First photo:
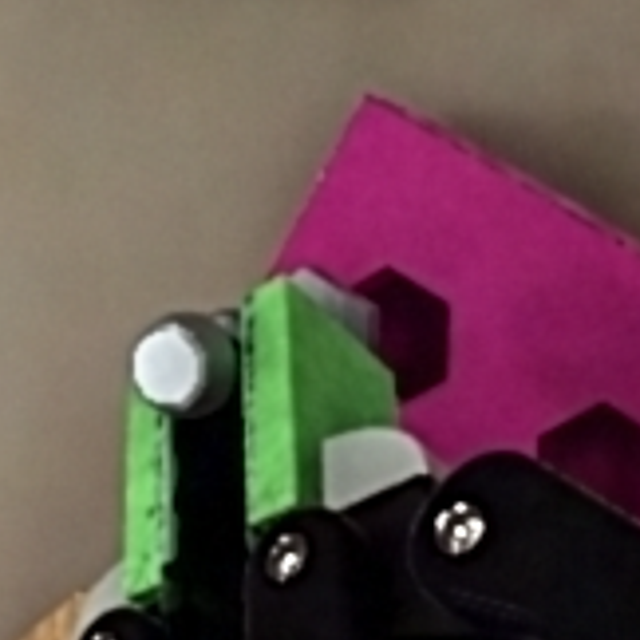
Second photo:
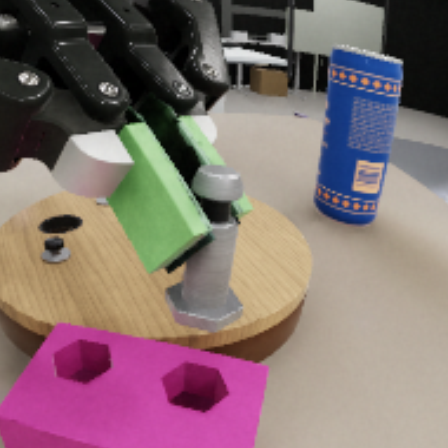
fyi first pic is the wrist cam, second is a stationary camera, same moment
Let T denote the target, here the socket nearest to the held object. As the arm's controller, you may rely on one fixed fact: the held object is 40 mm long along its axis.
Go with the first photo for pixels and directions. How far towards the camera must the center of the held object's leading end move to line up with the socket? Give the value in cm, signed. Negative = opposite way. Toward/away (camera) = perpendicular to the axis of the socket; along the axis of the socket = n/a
0.00

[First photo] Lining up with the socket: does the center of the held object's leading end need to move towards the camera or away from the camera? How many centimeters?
0.00 cm

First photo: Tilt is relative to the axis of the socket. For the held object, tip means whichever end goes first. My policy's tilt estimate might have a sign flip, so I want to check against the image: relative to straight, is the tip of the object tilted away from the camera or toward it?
The tip is tilted toward the camera.

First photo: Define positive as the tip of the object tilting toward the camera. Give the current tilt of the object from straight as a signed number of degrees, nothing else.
3.6
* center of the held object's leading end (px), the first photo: (318, 346)
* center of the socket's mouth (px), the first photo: (386, 339)
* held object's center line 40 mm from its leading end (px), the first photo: (166, 367)
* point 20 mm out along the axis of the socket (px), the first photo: (343, 345)
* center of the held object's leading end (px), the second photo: (202, 311)
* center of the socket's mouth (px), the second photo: (194, 385)
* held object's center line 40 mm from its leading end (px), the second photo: (219, 170)
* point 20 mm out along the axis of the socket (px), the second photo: (199, 337)
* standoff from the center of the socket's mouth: 2.97 cm
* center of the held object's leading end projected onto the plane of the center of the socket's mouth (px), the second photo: (195, 386)
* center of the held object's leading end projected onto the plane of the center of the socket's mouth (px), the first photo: (386, 338)

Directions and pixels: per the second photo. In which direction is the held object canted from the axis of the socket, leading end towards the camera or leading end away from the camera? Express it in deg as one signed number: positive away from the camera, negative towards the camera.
-2.0
